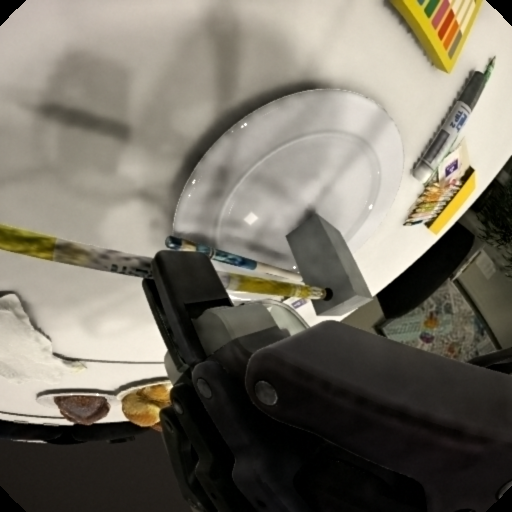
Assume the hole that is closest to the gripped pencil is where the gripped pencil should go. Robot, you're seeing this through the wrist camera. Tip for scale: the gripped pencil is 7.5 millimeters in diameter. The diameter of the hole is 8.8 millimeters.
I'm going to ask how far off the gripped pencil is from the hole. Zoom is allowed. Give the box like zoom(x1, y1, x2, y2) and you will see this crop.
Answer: zoom(260, 240, 360, 340)
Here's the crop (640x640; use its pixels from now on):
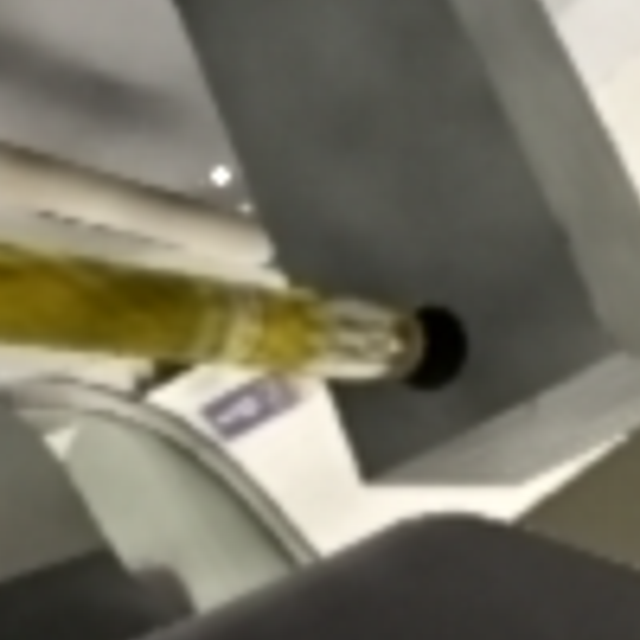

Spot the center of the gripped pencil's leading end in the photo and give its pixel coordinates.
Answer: (398, 343)

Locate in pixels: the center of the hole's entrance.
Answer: (428, 347)

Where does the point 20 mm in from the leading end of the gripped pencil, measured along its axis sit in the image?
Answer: (276, 329)

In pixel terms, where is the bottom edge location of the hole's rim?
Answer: (419, 391)

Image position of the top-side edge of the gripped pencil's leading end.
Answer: (404, 308)

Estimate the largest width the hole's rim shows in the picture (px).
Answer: 88

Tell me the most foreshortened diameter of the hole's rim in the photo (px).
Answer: 78

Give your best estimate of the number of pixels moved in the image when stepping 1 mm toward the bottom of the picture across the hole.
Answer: 9.9

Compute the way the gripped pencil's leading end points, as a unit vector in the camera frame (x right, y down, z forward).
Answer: [0.74, 0.19, 0.65]

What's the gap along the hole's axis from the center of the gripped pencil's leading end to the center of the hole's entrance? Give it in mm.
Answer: 7.6 mm

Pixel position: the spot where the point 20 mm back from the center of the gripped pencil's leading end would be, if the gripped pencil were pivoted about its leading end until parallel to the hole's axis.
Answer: (297, 324)

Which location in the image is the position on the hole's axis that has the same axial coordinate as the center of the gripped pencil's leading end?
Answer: (396, 341)

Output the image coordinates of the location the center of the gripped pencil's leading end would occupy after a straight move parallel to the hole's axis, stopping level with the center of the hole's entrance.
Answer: (430, 350)

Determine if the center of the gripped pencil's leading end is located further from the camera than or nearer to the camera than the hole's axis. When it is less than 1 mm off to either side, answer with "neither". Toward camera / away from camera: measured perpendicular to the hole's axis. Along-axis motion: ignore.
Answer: neither

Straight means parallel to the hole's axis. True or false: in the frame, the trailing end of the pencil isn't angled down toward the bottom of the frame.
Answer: False

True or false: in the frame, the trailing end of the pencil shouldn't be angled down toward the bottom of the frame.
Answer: True

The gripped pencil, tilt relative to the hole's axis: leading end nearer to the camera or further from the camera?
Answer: Nearer
